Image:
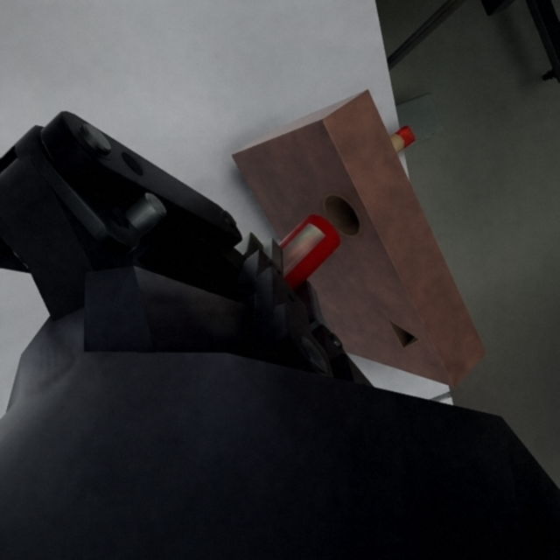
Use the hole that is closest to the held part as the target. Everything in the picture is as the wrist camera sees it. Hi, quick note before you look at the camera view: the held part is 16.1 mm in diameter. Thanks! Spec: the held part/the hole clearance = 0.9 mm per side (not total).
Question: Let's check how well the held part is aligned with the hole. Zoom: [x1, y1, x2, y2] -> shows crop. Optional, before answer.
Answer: [250, 150, 390, 290]
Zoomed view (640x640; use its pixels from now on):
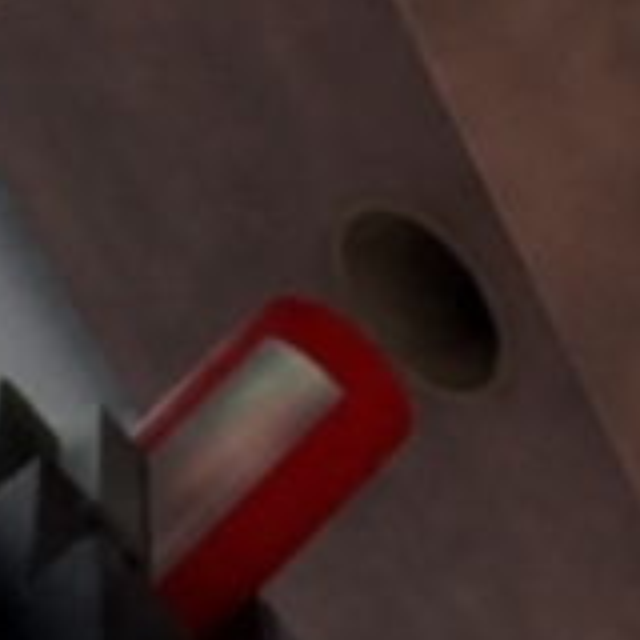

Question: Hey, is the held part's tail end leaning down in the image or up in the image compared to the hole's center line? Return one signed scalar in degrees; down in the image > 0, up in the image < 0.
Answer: 6

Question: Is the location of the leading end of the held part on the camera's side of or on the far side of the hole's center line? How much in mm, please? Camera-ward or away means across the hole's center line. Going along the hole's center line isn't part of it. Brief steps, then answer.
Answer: Leading end at (335, 371), hole at (418, 302)
Gap along the axis ≈ 11.6 mm
Pushed straight in, it lands at (432, 295)
Its miss has a component of 14.3 px towards the camera
Scale that way ≈ 6.36 px/mm
Offset = 14.3 / 6.36 = 2.2 mm
Answer: 2.2 mm to the camera's side
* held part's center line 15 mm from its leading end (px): (216, 491)
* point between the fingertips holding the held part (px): (95, 592)
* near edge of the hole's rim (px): (465, 265)
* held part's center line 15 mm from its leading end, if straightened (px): (204, 474)
